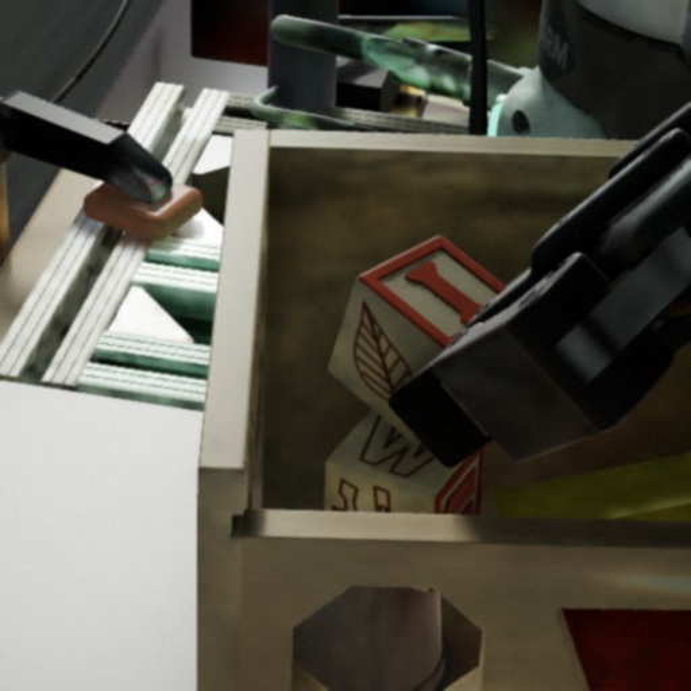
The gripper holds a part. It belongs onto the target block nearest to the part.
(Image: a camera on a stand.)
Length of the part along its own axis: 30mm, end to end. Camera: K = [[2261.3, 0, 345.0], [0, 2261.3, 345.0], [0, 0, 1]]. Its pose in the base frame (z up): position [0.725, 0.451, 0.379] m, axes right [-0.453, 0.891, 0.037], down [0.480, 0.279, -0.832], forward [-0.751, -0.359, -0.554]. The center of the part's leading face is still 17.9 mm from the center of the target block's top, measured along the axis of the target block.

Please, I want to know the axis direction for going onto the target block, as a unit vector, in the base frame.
[0.00, 0.00, -1.00]

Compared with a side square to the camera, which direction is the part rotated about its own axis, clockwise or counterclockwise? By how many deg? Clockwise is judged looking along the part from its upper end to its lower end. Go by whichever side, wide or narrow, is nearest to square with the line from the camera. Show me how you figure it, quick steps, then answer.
Across its lower end, its midline runs from (367, 348) to (457, 423)
Square to the camera, that would run from (352, 364) to (471, 406)
So it's rolled about 30° clockwise
Answer: clockwise, 30°

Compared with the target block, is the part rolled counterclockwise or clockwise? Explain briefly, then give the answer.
Across its lower end, its midline runs from (367, 348) to (457, 423)
Matched to the target block, that would run from (357, 355) to (467, 415)
So it's rolled about 16° clockwise
Answer: clockwise

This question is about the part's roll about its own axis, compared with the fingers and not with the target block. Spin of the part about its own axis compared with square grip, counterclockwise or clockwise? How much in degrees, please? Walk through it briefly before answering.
Across its lower end, its midline runs from (367, 348) to (457, 423)
Square in the fingers, that would run from (360, 353) to (464, 417)
So it's rolled about 12° clockwise
Answer: clockwise, 12°

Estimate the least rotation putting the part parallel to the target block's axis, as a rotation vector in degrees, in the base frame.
[14, -2, 0]

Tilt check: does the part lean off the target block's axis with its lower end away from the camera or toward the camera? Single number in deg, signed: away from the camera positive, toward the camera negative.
7

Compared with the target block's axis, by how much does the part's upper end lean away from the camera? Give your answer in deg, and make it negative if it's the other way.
-7

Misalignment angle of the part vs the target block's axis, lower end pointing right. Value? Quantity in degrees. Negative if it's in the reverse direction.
-12

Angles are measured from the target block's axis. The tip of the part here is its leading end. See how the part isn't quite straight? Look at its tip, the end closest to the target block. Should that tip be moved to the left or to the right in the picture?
Right

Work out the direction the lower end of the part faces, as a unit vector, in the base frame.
[-0.03, -0.24, -0.97]
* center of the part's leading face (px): (412, 385)
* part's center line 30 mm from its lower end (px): (445, 291)
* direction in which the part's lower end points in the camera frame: [-0.23, 0.73, 0.65]
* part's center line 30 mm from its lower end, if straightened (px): (419, 278)
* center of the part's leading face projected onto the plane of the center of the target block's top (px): (408, 446)
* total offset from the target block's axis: 0.3 mm
